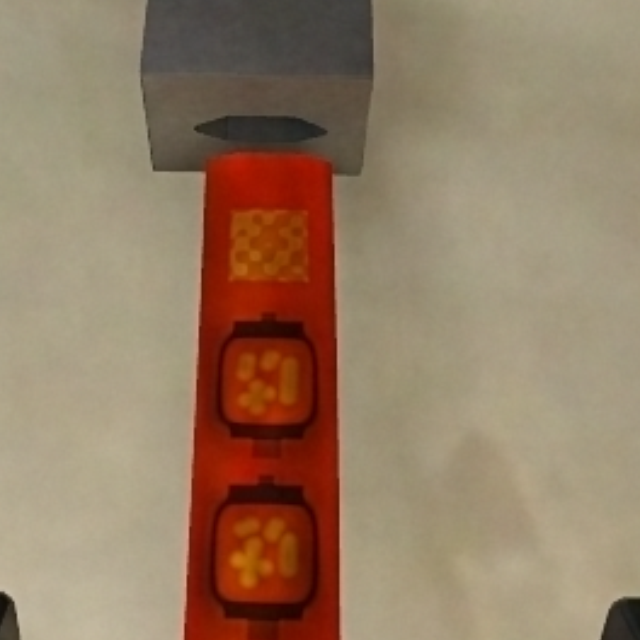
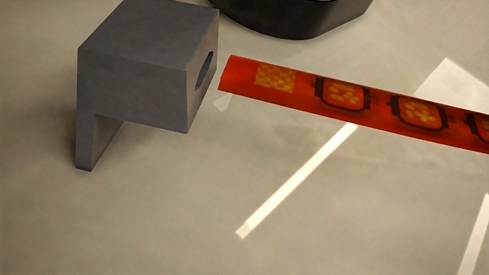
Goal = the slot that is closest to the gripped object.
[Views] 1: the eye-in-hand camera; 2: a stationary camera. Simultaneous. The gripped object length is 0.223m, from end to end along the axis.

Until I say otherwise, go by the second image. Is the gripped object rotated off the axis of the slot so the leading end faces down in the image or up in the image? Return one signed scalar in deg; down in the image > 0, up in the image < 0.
-2

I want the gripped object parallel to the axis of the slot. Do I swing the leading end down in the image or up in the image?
Down

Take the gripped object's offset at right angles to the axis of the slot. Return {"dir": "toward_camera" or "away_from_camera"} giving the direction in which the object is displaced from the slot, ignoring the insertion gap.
{"dir": "away_from_camera"}

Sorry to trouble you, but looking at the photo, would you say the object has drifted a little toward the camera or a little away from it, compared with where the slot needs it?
away

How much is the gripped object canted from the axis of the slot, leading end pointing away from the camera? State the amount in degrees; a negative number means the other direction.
-2

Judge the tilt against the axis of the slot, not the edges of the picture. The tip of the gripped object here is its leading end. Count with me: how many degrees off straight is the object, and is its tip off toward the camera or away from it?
2 degrees, toward the camera.
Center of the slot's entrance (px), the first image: (261, 129)
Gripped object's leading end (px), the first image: (268, 159)
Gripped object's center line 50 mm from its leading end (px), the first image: (265, 425)
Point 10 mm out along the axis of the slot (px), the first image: (259, 174)
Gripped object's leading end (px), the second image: (224, 70)
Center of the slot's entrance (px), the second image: (204, 69)
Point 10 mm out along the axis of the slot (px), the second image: (231, 75)
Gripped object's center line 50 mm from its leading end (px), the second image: (359, 102)
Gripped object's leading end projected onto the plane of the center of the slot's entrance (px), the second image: (205, 66)
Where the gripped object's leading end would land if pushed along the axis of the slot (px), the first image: (269, 128)
